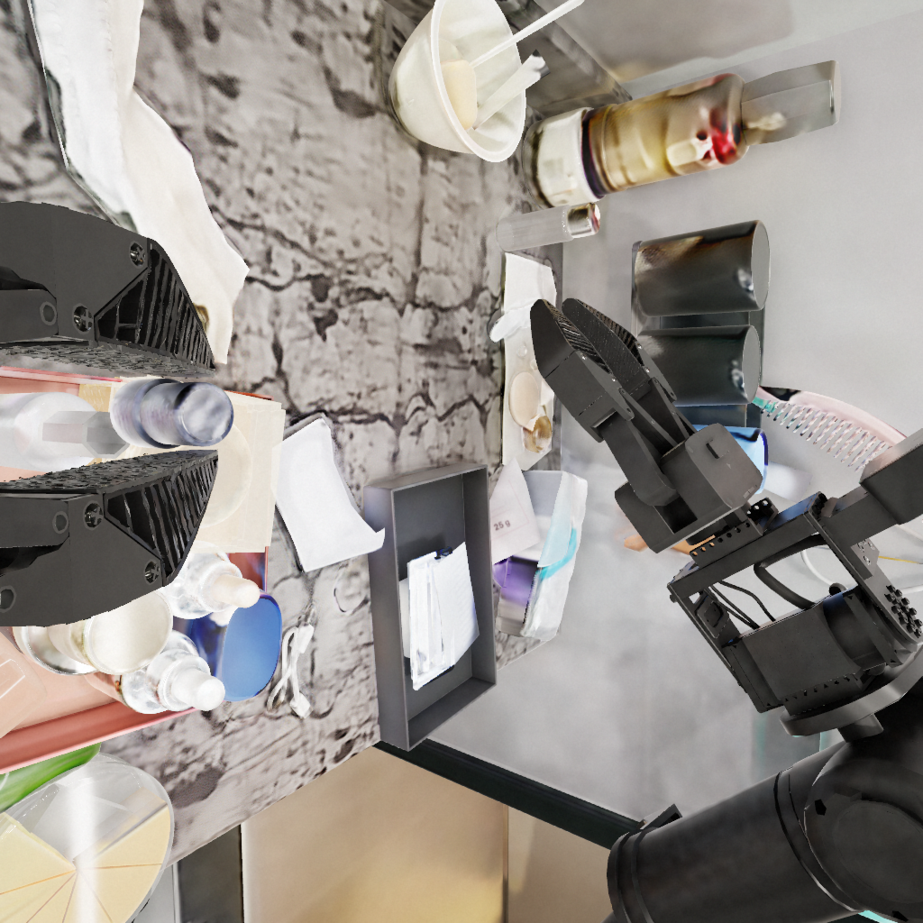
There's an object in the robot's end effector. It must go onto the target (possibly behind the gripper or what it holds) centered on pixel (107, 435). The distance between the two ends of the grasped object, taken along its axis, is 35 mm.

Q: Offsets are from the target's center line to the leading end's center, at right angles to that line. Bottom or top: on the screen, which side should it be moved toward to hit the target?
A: bottom
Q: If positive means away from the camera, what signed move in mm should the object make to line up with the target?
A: -1.5 mm
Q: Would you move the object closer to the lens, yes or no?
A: Yes
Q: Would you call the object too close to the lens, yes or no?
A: No
